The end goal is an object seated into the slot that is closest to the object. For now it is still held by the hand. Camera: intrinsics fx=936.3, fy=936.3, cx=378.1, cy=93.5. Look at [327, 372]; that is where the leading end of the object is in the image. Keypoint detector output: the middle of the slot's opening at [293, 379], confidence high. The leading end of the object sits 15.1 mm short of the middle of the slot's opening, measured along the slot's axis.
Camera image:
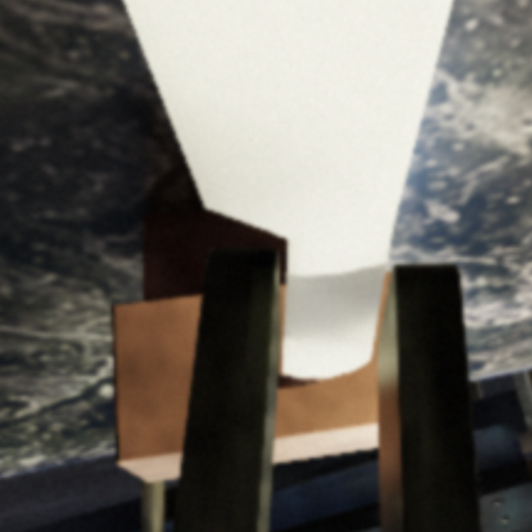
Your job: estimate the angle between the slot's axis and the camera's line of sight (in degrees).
9.3 degrees
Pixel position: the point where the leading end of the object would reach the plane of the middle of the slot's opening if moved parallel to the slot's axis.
[322, 388]
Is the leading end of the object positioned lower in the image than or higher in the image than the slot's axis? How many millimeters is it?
lower, 1 mm
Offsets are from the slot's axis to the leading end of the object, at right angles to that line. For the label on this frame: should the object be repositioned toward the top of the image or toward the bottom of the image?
Top
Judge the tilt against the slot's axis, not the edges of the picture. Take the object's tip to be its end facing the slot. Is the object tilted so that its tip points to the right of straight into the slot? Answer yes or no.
yes
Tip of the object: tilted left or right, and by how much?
Right by 3.3°
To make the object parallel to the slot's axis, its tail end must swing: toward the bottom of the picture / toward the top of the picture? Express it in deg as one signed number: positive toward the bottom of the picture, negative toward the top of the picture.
-0.2
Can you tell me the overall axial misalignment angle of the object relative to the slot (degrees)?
3.3 degrees
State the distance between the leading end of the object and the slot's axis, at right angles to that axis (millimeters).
5 mm
